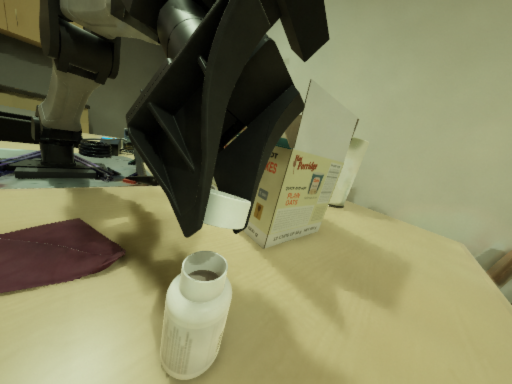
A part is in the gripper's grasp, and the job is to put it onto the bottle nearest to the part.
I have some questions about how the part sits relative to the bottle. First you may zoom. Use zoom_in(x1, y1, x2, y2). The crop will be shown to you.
zoom_in(150, 190, 290, 330)
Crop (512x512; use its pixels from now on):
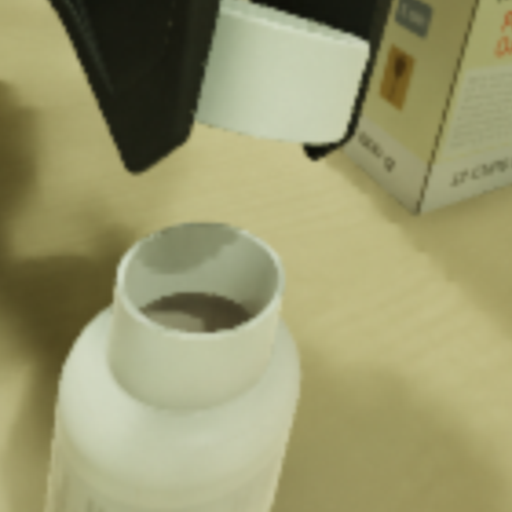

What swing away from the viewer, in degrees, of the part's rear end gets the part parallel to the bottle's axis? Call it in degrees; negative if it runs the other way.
-15

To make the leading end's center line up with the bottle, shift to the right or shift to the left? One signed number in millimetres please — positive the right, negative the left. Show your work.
Leading end at [233, 103], bottle at [204, 272]
Gap along the axis ≈ 39.7 mm
Pushed straight on, it lands at [202, 273]
Its miss has a component of 2.0 px to the left
Scale that way ≈ 4.92 px/mm
Offset = 2.0 / 4.92 = 0.4 mm
Final answer: 0.4

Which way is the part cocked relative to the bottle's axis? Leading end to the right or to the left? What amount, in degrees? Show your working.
Leading end at [233, 103]
10 mm back along its center line: [248, 53]
If it were straight, that would be at [241, 55]
The difference has a component of 6.4 px to the right
At about 5.41 px/mm, that's 6.4 / 5.41 = 1.2 mm
Its rear end leans asin(1.2 / 10) = 7° that way, so its leading end points to the left
Final answer: Left, 7°

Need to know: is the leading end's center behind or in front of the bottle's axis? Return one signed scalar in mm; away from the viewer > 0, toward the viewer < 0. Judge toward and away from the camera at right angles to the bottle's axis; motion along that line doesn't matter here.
-0.3
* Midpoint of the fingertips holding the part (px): [265, 152]
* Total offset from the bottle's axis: 0.5 mm
